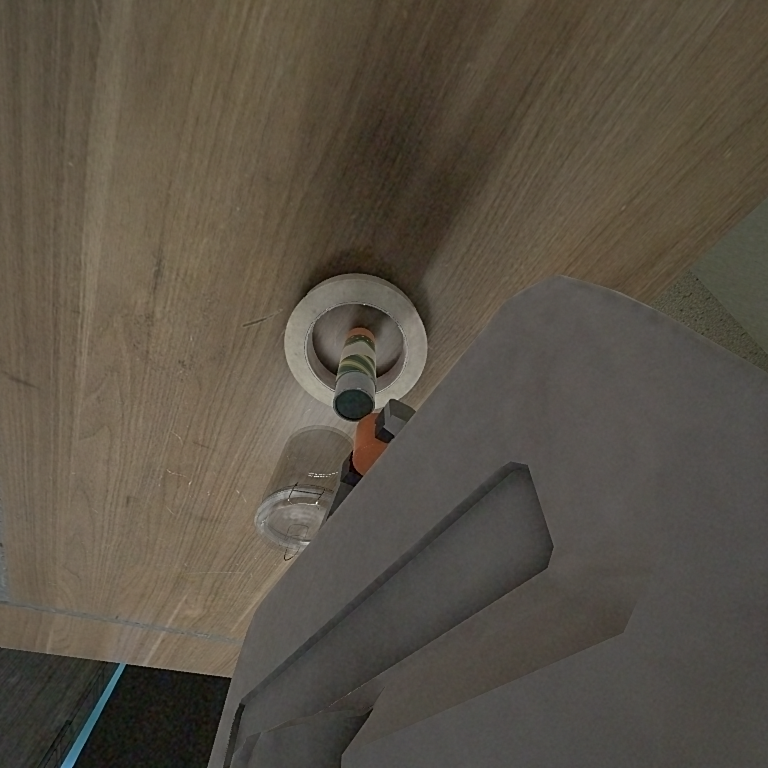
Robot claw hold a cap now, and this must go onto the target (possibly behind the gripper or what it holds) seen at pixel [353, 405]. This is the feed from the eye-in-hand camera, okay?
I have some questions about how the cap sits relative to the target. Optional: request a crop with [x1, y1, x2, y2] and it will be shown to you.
[340, 360, 470, 490]
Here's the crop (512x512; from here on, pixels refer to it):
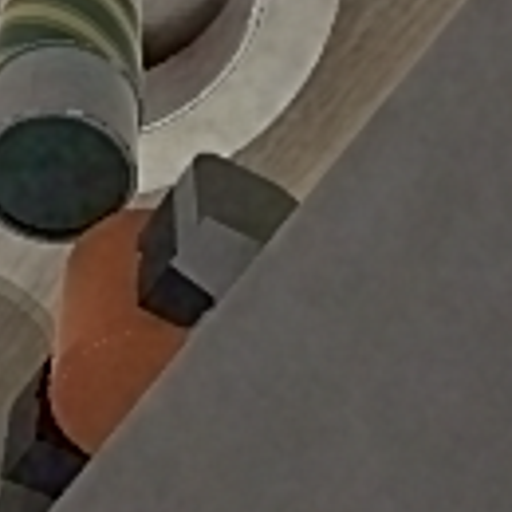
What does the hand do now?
Tilt the cap's tail end 2° right, pivoting on its leading end. Shift the cap 14.9 mm left and 12.6 mm towards the camera. Then guide it straight on.
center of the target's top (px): (54, 180)
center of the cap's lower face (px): (154, 281)
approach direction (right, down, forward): [-0.04, -0.51, 0.86]
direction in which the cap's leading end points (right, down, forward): [0.00, -0.48, 0.88]
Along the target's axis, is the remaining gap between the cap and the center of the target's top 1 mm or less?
no
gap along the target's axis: 7.4 mm
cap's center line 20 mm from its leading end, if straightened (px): (157, 381)
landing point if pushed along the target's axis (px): (153, 249)
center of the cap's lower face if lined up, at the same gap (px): (51, 210)
